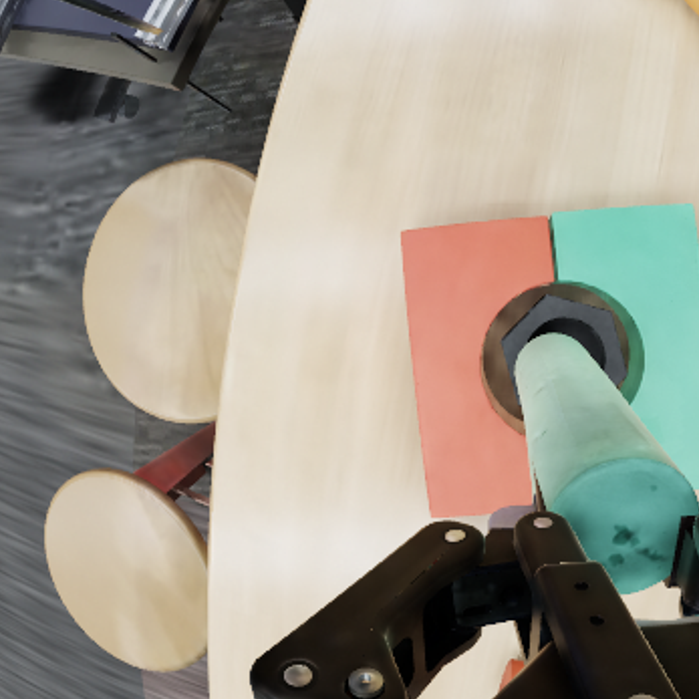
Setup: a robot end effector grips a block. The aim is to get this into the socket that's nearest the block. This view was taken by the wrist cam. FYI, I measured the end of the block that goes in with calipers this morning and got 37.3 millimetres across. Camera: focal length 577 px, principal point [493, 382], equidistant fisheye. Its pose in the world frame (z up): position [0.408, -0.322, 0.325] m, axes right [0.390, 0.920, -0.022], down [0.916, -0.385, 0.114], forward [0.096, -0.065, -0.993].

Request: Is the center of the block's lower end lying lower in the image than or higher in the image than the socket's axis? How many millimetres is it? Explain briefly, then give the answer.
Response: Leading end at [553, 370], socket at [565, 358]
Gap along the axis ≈ 10.5 mm
Pushed straight in, it lands at [551, 368]
Its miss has a component of 10.3 px toward the bottom of the picture
Scale that way ≈ 1.99 px/mm
Offset = 10.3 / 1.99 = 5.2 mm
=> 5.2 mm lower
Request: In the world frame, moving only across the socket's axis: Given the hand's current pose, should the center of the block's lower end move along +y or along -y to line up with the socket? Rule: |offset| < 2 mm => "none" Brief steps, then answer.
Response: Move right ≈ 6.9 mm, along [0.39, 0.92, 0.00]
Move toward the bottom of the picture ≈ -5.2 mm, along [0.92, -0.39, 0.00]
y: 6.9 × 0.92 + -5.2 × -0.39 = 8.4 mm
=> +y
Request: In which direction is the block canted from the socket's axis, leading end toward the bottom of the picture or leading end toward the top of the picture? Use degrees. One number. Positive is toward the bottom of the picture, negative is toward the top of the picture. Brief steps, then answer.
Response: Leading end at [553, 370]
50 mm back along its center line: [566, 400]
If it were straight, that would be at [563, 382]
The difference has a component of 18.6 px toward the bottom of the picture
At about 2.49 px/mm, that's 18.6 / 2.49 = 7.5 mm
Its back end leans asin(7.5 / 50) = 9° that way, so its leading end points toward the top of the picture
=> -9
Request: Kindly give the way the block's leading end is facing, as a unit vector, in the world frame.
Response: [-0.15, 0.03, -0.99]
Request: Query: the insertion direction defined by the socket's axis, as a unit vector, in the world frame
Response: [0.00, 0.00, -1.00]
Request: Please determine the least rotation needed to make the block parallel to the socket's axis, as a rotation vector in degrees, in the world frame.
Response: [-2, -9, 0]
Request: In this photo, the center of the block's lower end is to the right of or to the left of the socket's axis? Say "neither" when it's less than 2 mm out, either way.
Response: left
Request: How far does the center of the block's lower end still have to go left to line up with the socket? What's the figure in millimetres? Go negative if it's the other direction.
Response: -6.9
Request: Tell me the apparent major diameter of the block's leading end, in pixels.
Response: 76
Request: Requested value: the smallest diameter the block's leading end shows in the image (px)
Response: 74
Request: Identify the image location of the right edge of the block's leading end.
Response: [590, 370]
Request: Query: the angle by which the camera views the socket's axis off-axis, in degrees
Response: 7
